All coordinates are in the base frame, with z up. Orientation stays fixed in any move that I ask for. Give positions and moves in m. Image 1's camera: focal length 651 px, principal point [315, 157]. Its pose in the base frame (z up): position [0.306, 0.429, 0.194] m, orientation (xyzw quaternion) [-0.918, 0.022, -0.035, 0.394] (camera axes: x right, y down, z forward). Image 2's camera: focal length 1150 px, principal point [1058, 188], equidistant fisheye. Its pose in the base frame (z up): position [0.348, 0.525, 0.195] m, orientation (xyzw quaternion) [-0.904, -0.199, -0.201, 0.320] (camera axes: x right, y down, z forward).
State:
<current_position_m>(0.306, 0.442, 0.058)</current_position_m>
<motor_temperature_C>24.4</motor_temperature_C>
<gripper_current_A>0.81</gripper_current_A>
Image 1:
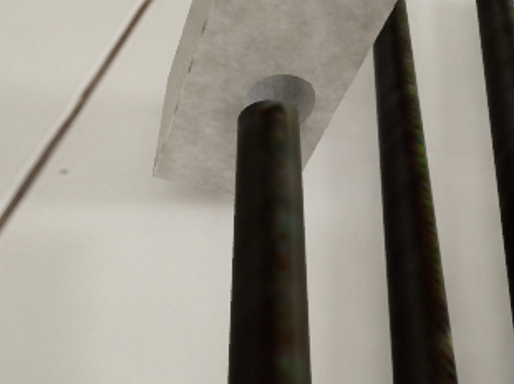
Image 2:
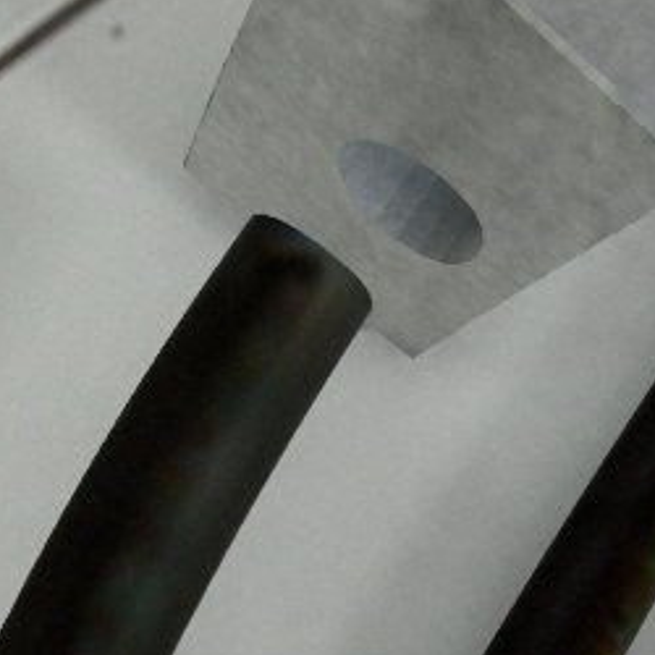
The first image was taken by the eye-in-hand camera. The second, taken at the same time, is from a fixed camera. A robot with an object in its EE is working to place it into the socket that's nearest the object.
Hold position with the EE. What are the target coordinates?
(0.306, 0.442, 0.058)
